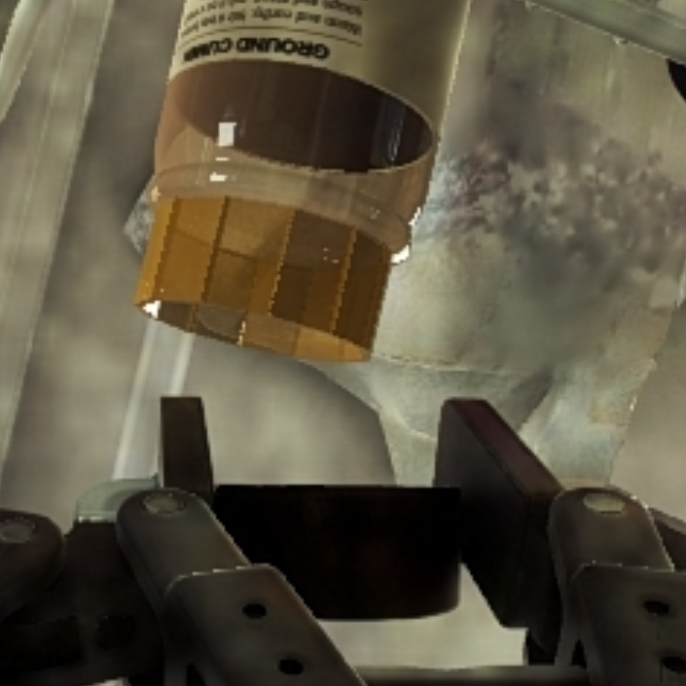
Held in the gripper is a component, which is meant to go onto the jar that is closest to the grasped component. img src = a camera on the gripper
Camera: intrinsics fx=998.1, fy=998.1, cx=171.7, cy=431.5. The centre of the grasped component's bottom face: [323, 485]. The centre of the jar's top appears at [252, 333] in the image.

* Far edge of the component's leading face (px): [317, 484]
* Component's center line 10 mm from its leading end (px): [323, 545]
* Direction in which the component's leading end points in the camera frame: [0.01, -1.00, 0.05]
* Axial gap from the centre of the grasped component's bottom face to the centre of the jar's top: 21 mm
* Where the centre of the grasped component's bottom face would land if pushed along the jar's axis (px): [350, 364]
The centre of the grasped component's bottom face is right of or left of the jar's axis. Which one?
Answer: Right
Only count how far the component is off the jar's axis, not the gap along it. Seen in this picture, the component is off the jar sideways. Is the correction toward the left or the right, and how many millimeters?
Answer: Toward the left, 17 mm
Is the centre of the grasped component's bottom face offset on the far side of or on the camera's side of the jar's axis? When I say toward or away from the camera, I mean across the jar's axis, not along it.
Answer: Far side
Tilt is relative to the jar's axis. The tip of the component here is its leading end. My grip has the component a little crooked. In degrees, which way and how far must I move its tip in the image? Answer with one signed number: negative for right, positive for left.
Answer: -12°
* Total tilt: 12°
